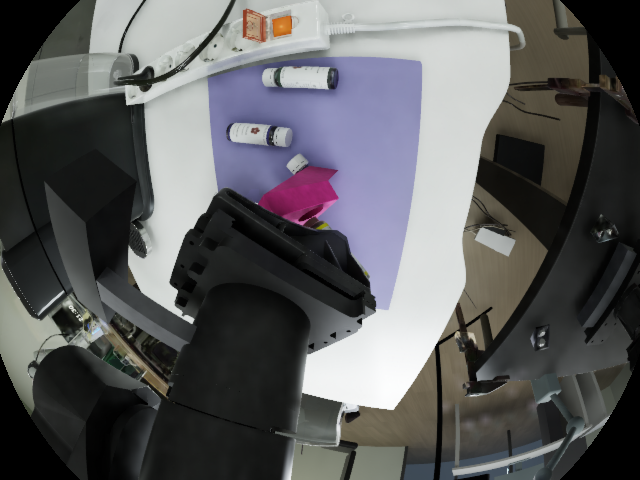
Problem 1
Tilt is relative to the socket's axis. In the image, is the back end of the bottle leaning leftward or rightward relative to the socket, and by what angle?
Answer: Rightward, 10°
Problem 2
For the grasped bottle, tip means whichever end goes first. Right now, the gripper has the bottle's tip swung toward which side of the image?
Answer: Left
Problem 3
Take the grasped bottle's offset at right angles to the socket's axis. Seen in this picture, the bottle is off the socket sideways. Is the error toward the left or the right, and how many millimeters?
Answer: Toward the left, 5 mm
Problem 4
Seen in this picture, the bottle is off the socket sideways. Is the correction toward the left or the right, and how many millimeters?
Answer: Toward the right, 5 mm
